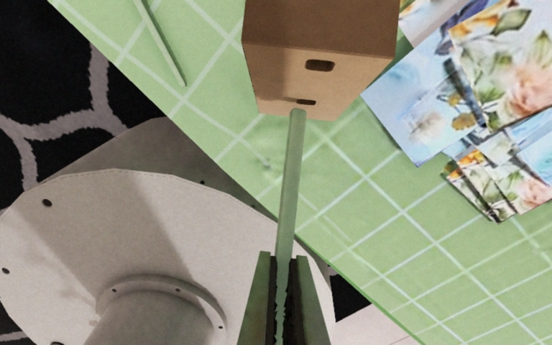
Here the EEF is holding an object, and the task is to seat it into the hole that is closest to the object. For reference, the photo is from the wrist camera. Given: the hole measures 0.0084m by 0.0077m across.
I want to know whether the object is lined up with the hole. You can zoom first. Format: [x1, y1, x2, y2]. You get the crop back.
[240, 40, 370, 170]
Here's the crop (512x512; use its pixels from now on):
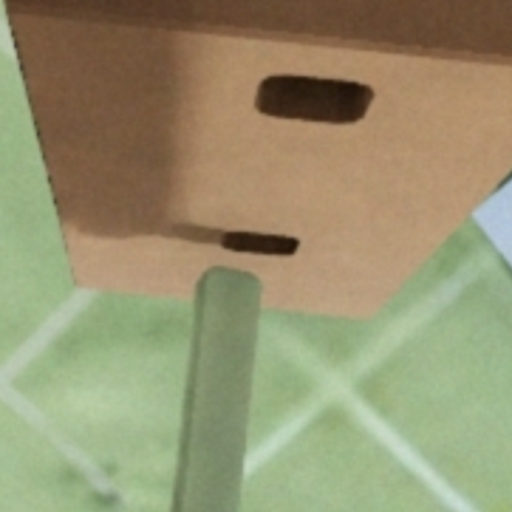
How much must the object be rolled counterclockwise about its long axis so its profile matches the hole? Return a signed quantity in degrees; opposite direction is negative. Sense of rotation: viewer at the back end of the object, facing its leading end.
12
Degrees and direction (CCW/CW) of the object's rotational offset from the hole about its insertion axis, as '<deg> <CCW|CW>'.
12 CW
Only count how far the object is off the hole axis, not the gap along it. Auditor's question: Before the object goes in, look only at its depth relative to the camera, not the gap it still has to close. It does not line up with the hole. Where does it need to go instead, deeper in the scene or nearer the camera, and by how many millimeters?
Deeper in the scene, 2 mm
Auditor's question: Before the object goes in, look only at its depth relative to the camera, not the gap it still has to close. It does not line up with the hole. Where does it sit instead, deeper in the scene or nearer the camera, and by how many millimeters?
Nearer the camera, 2 mm
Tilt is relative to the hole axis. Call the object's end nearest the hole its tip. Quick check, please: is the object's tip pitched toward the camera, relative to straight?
No
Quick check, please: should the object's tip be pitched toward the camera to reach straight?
Yes
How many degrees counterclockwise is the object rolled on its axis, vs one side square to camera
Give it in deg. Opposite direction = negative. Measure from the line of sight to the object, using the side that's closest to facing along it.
-15
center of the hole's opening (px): (259,243)
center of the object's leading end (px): (228,277)
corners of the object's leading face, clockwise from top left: (206,259), (267,272), (249,294), (191,282)
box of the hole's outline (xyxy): [219, 231, 300, 255]
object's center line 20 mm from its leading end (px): (210,455)
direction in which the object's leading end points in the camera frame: [0.11, -0.97, 0.22]
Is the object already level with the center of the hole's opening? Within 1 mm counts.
no
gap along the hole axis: 4 mm
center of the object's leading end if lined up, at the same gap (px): (255,283)
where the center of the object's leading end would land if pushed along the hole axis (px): (233,237)
